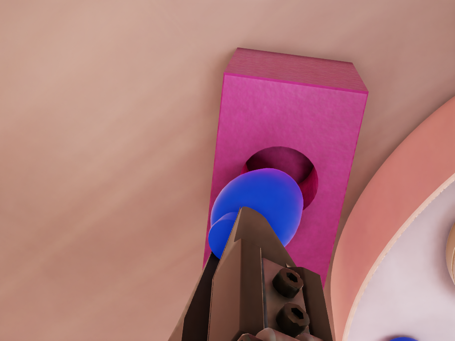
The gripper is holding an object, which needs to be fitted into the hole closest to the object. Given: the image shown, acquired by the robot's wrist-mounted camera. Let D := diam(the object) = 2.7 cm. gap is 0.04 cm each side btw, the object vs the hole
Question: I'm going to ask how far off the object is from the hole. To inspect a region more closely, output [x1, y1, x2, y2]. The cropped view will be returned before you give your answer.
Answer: [200, 110, 350, 260]
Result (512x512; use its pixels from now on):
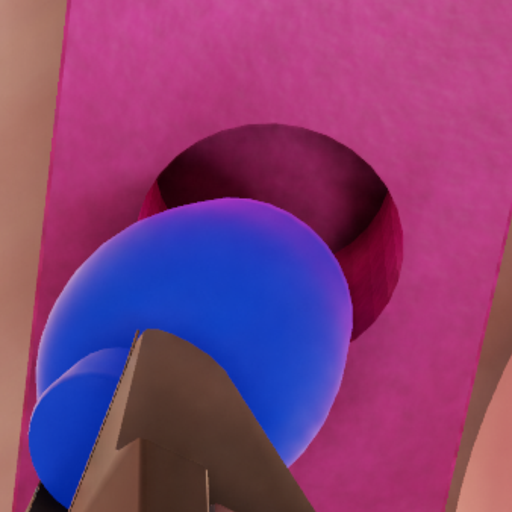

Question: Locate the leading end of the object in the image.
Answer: [244, 304]

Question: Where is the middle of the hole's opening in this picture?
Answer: [268, 248]

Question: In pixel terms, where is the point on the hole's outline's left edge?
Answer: [135, 240]

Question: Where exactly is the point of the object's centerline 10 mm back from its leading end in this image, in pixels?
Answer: [214, 334]

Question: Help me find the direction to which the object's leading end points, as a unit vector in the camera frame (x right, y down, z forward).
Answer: [0.37, -0.24, 0.90]

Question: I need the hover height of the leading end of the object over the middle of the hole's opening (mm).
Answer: 5.0 mm

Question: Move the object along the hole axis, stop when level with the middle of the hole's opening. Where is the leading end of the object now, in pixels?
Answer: [245, 283]

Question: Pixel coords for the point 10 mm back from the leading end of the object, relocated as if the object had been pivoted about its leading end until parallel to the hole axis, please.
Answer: [240, 350]

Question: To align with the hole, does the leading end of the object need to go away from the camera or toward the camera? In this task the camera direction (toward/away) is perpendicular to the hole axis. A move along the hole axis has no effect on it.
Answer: Toward

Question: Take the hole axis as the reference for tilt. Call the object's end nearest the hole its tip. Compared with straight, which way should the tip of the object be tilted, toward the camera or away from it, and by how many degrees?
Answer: Toward the camera, 8°

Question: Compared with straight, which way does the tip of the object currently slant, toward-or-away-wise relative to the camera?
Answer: Away from the camera

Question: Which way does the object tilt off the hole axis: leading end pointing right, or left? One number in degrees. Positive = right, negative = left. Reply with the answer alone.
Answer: 15
